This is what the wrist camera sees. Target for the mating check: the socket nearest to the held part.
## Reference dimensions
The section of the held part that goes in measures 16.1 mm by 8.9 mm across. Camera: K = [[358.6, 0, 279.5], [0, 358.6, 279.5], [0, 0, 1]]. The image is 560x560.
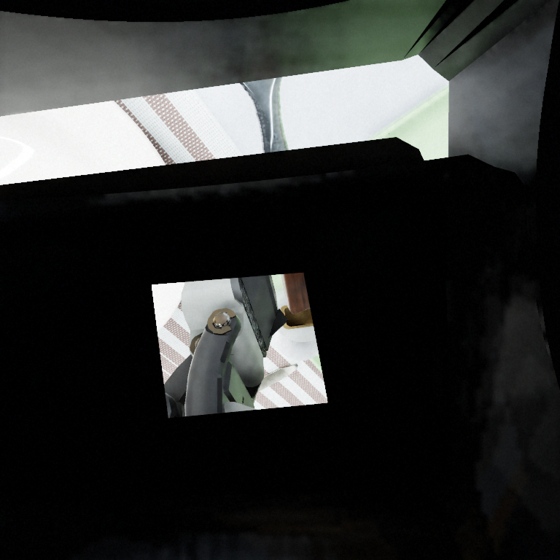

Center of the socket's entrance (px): [301, 315]
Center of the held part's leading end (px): [301, 305]
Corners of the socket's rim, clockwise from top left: [283, 307], [315, 303], [319, 322], [286, 327]
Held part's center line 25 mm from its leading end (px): [297, 285]
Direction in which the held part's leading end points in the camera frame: [0.13, 0.50, 0.86]
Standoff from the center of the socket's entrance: 7.5 mm
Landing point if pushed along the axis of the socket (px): [300, 311]

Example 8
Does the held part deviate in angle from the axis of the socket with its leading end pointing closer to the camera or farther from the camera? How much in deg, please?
1° farther

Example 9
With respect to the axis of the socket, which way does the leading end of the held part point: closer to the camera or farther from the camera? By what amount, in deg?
1° farther

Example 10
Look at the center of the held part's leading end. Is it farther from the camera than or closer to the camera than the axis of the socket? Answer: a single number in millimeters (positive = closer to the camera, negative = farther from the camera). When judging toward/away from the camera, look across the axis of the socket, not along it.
-2.8

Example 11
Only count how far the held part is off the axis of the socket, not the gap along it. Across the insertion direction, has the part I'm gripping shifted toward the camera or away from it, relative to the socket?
It has shifted away from the camera.

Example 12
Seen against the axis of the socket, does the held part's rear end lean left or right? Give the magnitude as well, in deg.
6° left

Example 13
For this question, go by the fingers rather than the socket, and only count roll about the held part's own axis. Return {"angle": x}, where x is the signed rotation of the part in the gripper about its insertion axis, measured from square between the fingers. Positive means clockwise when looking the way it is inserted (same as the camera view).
{"angle": -19}

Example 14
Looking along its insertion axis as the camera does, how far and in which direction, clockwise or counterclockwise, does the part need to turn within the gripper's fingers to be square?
It needs to turn 19° clockwise in the fingers.

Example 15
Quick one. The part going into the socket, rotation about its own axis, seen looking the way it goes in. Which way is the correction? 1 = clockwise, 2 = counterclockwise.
1

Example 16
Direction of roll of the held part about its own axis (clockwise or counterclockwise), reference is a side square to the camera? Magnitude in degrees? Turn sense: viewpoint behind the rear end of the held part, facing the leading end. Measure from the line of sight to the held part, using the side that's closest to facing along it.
15° counterclockwise
